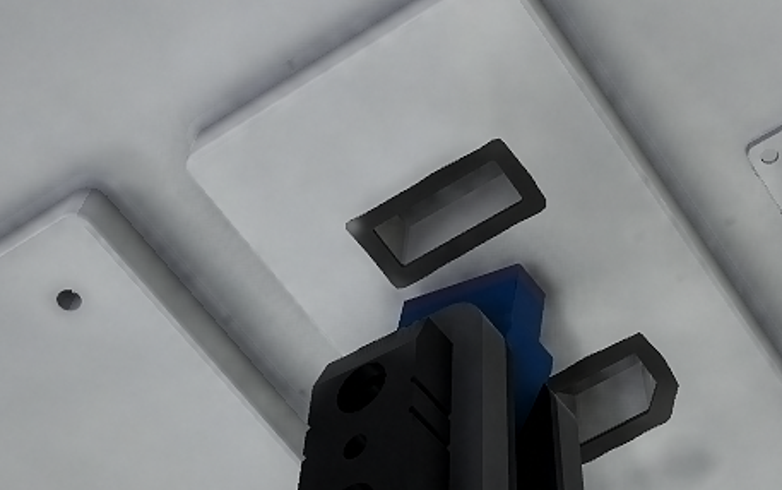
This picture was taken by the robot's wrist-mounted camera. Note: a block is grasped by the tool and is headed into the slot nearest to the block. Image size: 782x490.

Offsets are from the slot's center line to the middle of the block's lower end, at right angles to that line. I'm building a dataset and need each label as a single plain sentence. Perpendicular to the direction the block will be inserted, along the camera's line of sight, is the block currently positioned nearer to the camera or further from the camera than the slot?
It is positioned further from the camera.

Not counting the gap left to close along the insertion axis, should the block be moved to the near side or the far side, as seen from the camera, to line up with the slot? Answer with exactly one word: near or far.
near

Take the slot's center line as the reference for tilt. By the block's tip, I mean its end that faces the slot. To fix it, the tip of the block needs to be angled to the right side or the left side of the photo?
It needs to be angled to the left side.

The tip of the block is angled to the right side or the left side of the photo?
It is angled to the right side.

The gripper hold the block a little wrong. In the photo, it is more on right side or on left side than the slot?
Right side

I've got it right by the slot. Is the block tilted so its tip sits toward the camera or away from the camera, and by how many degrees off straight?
Tip toward the camera, 16°
